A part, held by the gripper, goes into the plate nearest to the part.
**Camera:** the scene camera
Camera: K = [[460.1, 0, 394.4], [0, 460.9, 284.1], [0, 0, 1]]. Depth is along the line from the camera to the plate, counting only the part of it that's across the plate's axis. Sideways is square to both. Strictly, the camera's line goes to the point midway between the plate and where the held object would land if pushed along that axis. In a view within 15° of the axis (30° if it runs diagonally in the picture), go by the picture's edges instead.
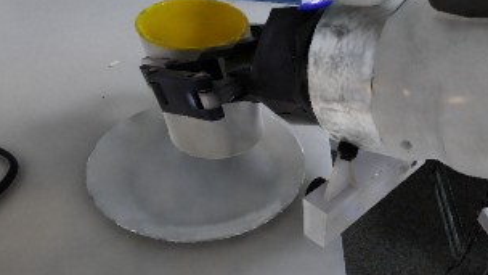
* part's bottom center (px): [218, 130]
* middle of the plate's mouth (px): [201, 161]
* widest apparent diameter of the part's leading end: 93 px
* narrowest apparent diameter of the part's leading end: 54 px
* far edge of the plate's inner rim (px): [189, 101]
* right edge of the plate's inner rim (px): [300, 149]
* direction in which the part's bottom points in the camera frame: [-0.11, 0.59, 0.80]
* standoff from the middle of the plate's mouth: 16.2 mm
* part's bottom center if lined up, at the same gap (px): [198, 147]
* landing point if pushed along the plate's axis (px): [221, 144]

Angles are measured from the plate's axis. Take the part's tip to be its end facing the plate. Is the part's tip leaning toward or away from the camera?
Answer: It's leaning toward the camera.

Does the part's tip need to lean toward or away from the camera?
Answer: It needs to lean away from the camera.

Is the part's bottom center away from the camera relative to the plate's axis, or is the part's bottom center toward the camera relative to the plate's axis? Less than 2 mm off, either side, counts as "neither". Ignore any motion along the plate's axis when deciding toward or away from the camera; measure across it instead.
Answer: away

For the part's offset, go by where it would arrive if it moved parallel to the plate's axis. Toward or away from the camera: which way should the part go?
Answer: Toward the camera

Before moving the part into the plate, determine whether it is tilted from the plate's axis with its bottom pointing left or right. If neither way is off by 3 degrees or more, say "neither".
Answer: neither
